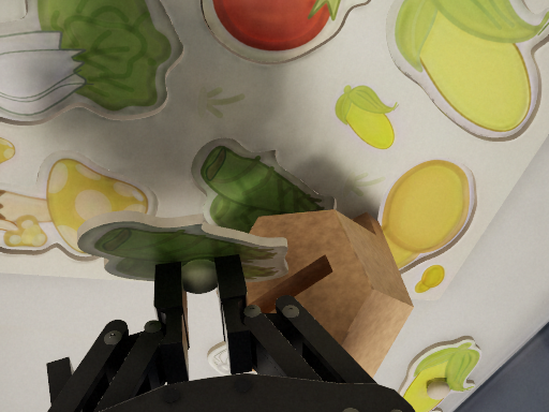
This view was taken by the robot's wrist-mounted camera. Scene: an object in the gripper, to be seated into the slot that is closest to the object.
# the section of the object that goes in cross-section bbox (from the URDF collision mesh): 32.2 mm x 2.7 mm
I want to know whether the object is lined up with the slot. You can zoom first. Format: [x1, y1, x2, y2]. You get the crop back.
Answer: [60, 72, 400, 412]
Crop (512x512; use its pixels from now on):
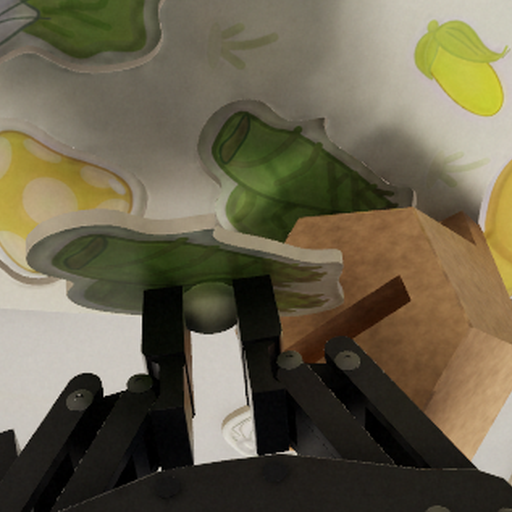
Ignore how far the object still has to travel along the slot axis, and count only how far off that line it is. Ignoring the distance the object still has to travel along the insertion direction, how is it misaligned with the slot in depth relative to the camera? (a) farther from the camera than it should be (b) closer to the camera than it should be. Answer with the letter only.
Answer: a
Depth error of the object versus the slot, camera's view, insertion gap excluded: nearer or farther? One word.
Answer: farther
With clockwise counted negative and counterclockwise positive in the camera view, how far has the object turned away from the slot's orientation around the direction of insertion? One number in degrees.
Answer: -16°
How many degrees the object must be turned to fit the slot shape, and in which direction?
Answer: 16° counterclockwise
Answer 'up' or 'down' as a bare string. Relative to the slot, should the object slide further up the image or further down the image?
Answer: down
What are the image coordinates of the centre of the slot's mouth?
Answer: (342, 328)
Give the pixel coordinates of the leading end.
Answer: (329, 304)
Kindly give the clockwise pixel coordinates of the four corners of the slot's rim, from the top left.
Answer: (278, 353), (399, 273), (411, 300), (287, 380)
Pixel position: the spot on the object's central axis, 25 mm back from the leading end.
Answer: (262, 287)
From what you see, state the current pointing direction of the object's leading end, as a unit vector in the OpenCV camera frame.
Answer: [0.56, 0.23, 0.79]
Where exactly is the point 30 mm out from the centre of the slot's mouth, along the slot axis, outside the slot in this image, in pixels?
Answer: (265, 301)
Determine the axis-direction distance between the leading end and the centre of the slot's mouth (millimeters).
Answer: 5
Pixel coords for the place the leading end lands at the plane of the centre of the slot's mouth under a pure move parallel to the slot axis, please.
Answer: (341, 308)
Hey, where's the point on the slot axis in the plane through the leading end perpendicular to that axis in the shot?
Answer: (330, 323)
